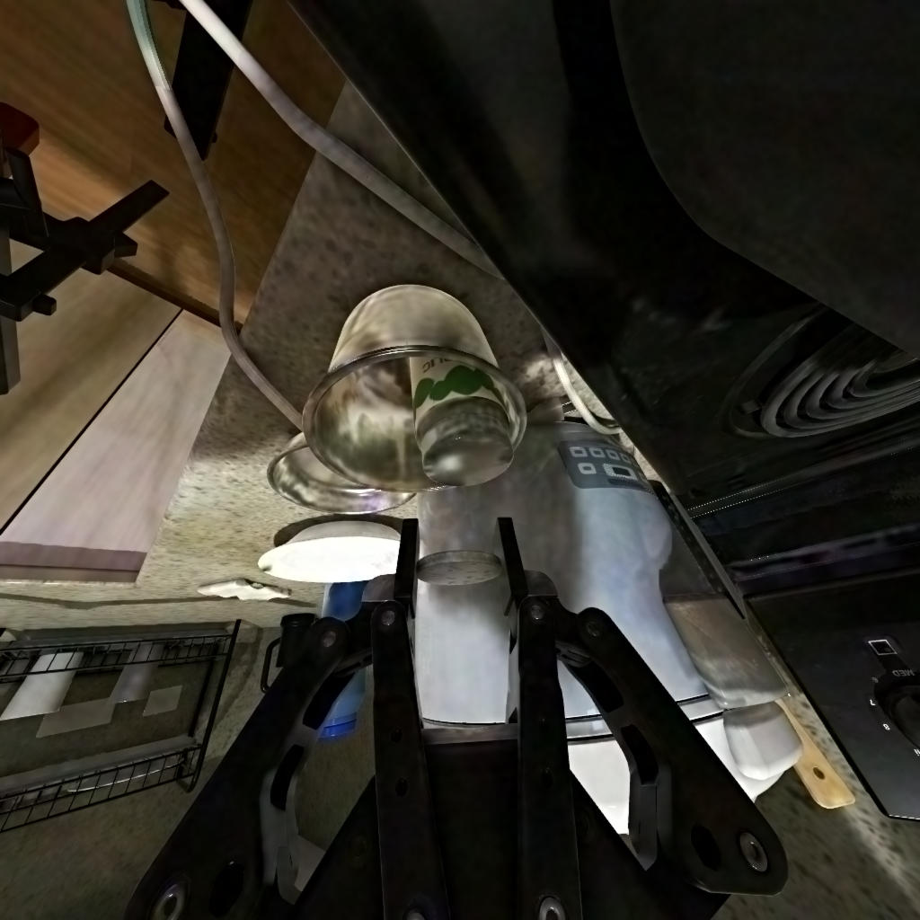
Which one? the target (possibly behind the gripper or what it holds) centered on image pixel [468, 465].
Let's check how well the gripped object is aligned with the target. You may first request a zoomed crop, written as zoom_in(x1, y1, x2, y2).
zoom_in(360, 370, 590, 600)
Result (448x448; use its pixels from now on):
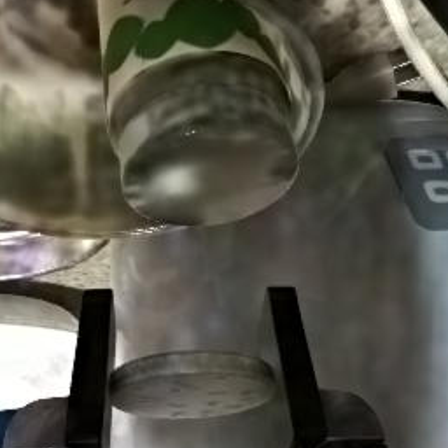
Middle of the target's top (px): (211, 185)
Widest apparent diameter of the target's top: 179 px
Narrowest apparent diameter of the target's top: 97 px
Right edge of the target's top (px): (299, 171)
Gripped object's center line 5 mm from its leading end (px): (192, 398)
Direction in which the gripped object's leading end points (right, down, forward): [-0.05, -0.80, 0.59]
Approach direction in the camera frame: [-0.13, -0.82, 0.56]
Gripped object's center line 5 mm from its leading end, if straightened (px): (193, 398)
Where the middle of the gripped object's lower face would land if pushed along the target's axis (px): (174, 245)
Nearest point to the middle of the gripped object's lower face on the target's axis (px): (238, 333)
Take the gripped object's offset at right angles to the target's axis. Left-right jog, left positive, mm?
-11 mm
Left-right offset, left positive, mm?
11 mm
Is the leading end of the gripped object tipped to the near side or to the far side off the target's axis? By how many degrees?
3° to the far side
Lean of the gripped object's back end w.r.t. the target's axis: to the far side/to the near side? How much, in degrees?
3° to the near side
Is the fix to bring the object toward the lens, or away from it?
Toward the lens, 27 mm.
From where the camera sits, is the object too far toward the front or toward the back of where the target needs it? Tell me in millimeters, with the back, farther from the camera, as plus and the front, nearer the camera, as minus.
+27 mm
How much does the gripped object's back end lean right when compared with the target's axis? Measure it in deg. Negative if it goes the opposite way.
-4
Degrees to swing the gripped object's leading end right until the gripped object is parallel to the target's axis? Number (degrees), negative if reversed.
-4
